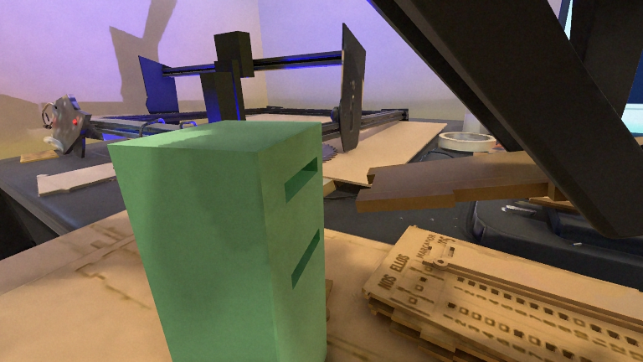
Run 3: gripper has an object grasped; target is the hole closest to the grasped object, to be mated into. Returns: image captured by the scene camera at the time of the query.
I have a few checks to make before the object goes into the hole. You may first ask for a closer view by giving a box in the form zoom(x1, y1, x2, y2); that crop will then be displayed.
zoom(150, 12, 500, 362)
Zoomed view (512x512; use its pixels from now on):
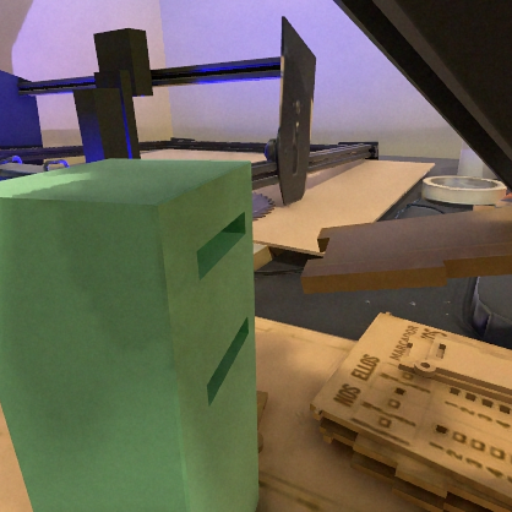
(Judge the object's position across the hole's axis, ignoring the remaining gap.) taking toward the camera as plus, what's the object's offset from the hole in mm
+6 mm
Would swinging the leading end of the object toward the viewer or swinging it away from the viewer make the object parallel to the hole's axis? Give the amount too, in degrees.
toward, 5°
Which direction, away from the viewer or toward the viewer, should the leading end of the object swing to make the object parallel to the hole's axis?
toward
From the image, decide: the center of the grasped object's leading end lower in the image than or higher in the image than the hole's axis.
lower
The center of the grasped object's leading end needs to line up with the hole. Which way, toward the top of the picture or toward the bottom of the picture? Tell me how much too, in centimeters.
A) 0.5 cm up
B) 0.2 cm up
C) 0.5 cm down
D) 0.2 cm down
B
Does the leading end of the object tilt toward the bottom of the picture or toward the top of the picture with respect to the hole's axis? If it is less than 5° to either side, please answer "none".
down
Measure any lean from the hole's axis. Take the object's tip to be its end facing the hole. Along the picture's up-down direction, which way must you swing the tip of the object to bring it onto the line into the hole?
Upward
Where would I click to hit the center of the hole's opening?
[225, 241]
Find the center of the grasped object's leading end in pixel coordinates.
[313, 255]
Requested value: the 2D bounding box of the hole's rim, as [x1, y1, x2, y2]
[196, 210, 245, 281]
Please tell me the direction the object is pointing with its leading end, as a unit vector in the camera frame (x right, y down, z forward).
[-0.93, 0.10, 0.34]
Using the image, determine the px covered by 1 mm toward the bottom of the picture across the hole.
4.7
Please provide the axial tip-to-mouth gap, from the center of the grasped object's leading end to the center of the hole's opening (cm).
1.9 cm
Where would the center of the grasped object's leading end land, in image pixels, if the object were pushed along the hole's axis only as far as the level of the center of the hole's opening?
[215, 248]
